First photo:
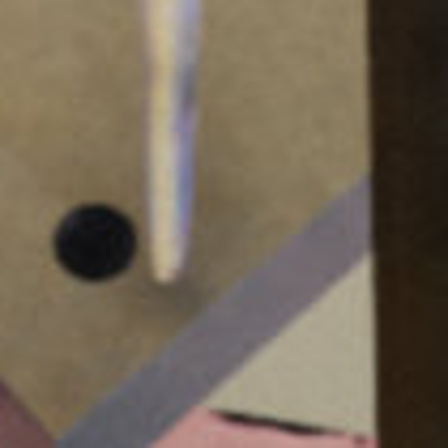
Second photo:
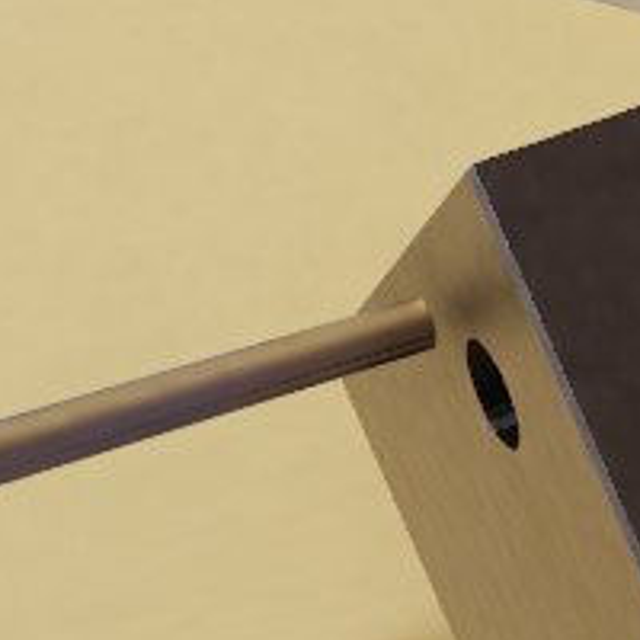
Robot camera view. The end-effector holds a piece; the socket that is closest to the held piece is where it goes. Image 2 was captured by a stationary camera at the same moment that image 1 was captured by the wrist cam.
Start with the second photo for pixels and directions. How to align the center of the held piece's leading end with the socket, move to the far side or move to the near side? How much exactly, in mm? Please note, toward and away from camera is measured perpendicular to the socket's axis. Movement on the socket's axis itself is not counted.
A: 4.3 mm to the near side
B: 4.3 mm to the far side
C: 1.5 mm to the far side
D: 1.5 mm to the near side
A
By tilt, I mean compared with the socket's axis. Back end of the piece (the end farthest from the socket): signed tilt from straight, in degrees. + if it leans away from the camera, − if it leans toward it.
-3°
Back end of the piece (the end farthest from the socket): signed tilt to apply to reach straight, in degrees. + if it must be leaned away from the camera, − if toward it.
3°
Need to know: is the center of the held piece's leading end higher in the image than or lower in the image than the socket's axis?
higher
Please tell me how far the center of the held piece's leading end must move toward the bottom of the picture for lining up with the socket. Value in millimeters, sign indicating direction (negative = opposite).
+6.6
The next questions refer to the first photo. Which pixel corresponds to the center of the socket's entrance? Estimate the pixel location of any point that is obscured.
(95, 242)
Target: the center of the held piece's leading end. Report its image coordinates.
(167, 262)
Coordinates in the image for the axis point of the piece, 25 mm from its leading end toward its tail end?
(168, 169)
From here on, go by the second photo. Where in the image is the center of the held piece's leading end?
(425, 322)
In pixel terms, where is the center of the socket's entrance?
(492, 394)
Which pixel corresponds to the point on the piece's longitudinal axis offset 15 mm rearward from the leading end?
(228, 382)
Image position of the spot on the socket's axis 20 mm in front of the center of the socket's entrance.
(229, 495)
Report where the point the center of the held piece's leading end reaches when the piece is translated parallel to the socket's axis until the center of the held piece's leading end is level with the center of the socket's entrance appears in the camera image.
(444, 315)
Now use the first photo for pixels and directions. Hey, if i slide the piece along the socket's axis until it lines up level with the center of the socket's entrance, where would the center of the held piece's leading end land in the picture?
(167, 268)
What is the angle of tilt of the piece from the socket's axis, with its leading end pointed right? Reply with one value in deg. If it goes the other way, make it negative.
+1
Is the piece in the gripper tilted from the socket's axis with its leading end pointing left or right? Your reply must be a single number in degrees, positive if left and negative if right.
-1
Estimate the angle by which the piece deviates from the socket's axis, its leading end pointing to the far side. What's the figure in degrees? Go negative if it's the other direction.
+5
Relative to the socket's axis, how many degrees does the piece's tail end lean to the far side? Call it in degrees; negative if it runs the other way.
-5
